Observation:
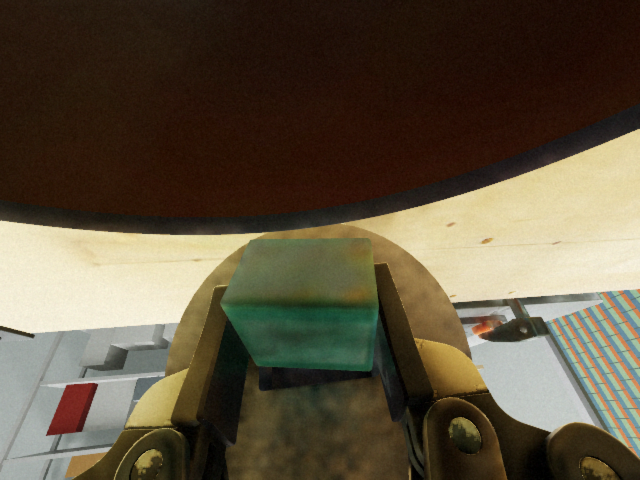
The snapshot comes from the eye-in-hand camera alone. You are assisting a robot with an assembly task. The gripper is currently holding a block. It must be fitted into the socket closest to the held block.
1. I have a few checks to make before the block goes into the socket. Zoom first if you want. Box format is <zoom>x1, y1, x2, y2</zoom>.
<zoom>200, 210, 410, 420</zoom>
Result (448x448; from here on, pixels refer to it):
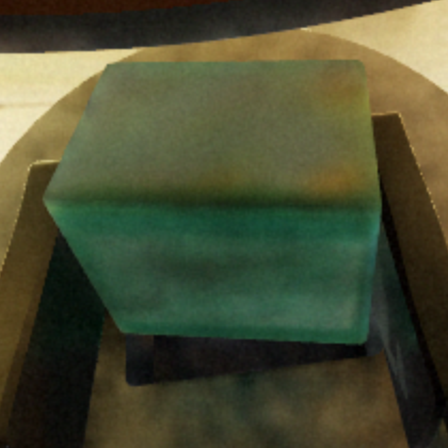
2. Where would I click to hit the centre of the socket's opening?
(246, 276)
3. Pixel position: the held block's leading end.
(247, 265)
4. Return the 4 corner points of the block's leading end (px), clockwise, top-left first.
(154, 201), (356, 206), (367, 348), (118, 336)
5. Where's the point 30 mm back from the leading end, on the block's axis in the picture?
(227, 154)
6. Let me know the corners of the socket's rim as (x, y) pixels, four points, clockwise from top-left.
(129, 211), (348, 184), (385, 354), (125, 388)
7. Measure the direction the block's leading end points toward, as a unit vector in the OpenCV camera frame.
[0.08, 0.76, 0.64]
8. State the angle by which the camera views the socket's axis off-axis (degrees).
12°
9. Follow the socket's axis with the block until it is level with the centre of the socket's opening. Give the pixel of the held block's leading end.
(248, 271)
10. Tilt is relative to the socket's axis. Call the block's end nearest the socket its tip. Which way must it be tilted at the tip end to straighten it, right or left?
left
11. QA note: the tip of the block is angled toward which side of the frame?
Right
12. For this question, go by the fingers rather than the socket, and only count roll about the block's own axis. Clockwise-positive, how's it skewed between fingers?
+9°
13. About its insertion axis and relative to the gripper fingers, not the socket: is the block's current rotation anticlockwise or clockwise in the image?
clockwise
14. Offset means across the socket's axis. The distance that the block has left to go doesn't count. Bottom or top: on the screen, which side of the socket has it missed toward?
top
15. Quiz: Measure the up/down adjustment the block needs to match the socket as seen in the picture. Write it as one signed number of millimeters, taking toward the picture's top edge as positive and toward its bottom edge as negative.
-0.9 mm
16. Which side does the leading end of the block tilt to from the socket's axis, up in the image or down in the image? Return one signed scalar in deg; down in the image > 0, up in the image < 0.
+17
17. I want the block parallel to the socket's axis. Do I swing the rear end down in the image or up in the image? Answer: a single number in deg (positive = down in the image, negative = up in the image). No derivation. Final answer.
+17
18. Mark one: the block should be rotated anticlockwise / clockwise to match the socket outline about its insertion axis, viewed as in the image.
anticlockwise
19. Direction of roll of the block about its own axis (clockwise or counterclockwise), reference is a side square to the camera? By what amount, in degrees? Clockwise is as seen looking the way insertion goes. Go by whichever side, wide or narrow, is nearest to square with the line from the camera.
Clockwise, 14°
